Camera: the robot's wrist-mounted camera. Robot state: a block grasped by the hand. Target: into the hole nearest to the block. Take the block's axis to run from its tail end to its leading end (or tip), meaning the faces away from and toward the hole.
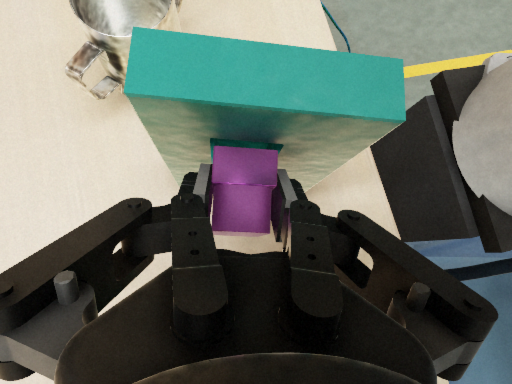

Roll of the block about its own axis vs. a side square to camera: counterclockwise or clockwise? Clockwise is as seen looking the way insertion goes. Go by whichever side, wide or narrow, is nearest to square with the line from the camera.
clockwise
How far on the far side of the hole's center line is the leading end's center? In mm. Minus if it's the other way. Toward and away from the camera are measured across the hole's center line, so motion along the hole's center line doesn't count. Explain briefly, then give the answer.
Leading end at [241, 164], hole at [242, 161]
Gap along the axis ≈ 2.7 mm
Pushed straight in, it lands at [241, 159]
Its miss has a component of 1.4 px towards the camera
Scale that way ≈ 0.51 px/mm
Offset = 1.4 / 0.51 = 2.7 mm
So: -2.7
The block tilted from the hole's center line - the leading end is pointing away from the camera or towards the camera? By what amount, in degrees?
1 degree towards
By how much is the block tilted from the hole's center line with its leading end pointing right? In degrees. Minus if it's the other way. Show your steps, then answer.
Leading end at [241, 164]
30 mm back along its center line: [239, 217]
If it were straight, that would be at [238, 217]
The difference has a component of 0.7 px right
At about 1.83 px/mm, that's 0.7 / 1.83 = 0.4 mm
Its tail end leans asin(0.4 / 30) = 1° that way, so its leading end points left
So: -1
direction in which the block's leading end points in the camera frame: [0.04, -0.98, 0.17]
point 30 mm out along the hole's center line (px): [239, 213]
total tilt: 1 degree
